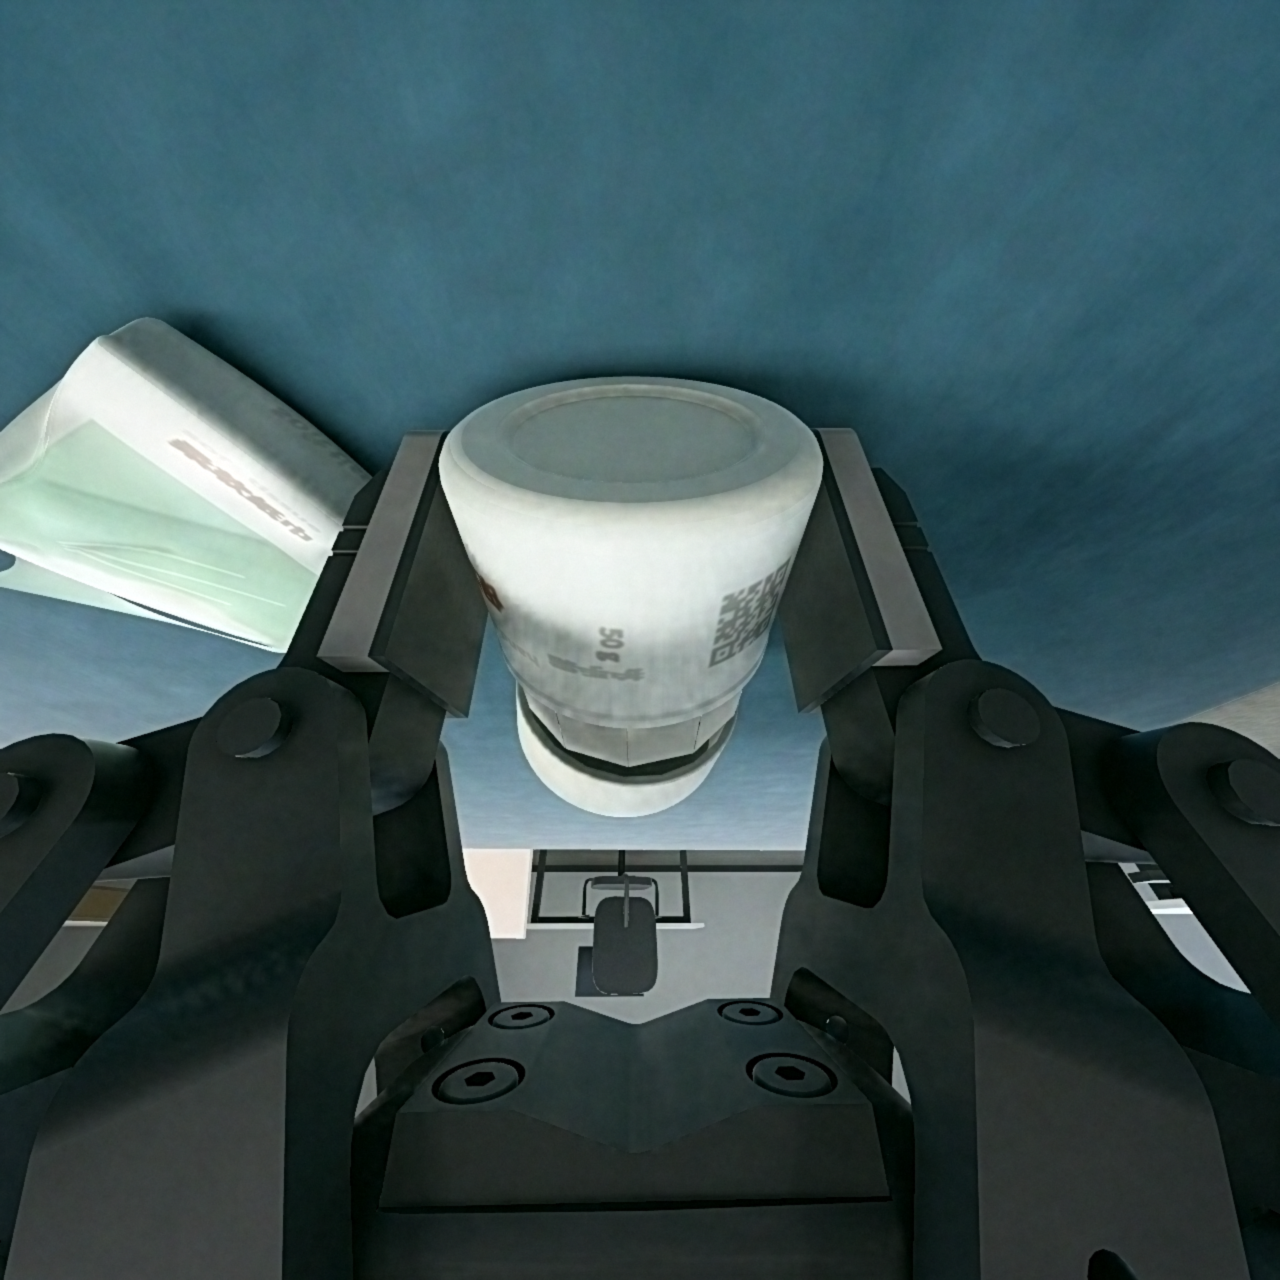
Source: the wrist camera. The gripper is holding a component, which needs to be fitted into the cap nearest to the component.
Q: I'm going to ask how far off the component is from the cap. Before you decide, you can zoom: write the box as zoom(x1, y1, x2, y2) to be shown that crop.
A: zoom(290, 380, 950, 1040)
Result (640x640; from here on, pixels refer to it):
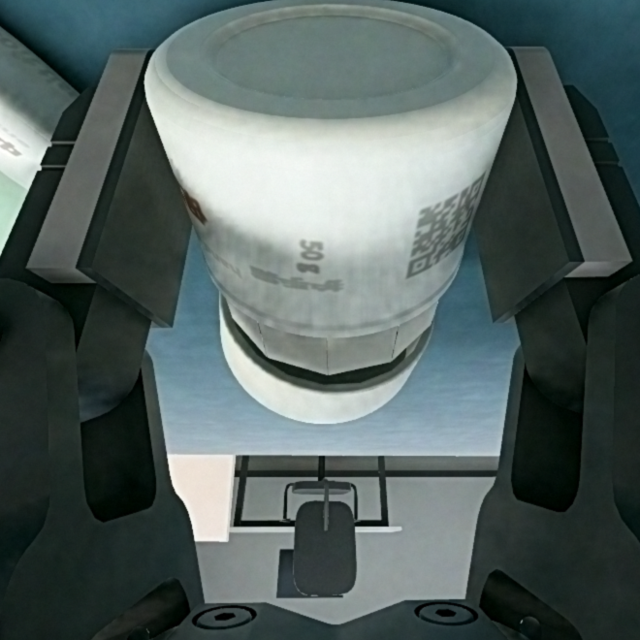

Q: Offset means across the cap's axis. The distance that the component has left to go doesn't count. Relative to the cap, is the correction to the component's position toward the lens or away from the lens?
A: Away from the lens

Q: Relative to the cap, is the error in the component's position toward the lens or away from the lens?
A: Toward the lens

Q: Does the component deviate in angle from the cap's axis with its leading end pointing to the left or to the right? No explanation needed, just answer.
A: right

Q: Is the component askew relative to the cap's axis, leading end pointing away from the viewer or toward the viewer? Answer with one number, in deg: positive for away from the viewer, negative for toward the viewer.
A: -2

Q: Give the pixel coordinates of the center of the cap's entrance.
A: (331, 286)

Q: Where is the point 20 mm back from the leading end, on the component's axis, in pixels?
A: (333, 208)

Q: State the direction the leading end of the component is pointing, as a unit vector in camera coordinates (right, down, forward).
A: [0.00, 0.68, 0.73]

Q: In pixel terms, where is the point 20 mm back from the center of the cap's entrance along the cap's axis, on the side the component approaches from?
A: (345, 230)

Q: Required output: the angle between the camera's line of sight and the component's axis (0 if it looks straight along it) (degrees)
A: 40

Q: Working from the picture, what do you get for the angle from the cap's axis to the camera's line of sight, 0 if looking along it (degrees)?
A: 35

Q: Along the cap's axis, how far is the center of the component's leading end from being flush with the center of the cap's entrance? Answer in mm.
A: 6.7 mm

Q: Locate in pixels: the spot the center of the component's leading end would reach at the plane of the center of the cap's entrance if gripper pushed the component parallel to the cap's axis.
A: (329, 293)

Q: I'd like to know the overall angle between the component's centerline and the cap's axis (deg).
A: 10
